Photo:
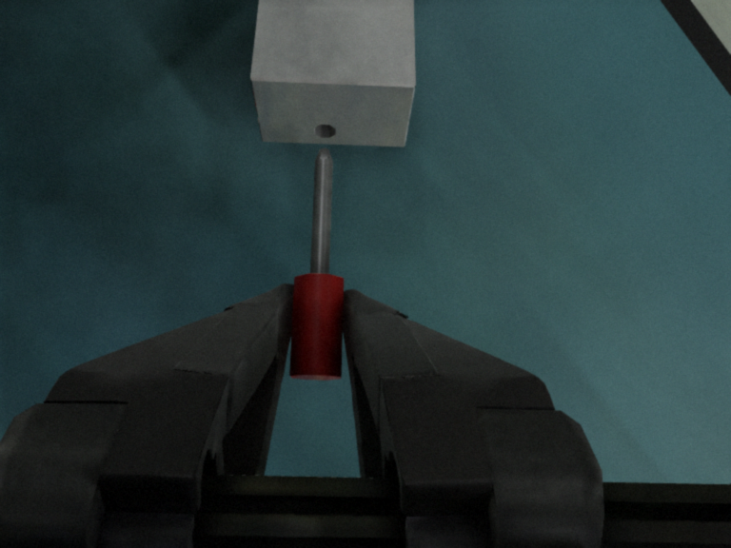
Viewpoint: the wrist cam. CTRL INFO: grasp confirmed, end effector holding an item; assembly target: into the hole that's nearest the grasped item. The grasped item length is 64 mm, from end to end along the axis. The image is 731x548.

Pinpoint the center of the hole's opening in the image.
(324, 131)
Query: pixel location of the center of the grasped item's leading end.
(324, 149)
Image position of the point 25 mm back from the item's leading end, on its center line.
(321, 233)
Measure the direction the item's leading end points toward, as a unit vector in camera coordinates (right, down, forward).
[0.02, -0.97, 0.26]
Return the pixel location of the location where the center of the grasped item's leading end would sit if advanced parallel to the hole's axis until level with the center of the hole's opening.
(326, 116)
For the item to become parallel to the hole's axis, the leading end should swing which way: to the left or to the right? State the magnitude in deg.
1 deg right
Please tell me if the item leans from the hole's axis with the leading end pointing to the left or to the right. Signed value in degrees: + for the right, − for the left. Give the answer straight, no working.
-1
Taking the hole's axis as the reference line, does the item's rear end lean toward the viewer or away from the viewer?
away
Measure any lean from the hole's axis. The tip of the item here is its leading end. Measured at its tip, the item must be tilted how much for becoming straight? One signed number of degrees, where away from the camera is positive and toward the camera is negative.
+8°
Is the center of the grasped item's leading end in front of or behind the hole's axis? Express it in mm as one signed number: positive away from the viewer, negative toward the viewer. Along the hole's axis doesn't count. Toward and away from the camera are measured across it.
-6.9
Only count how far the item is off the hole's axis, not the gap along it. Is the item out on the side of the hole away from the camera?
No
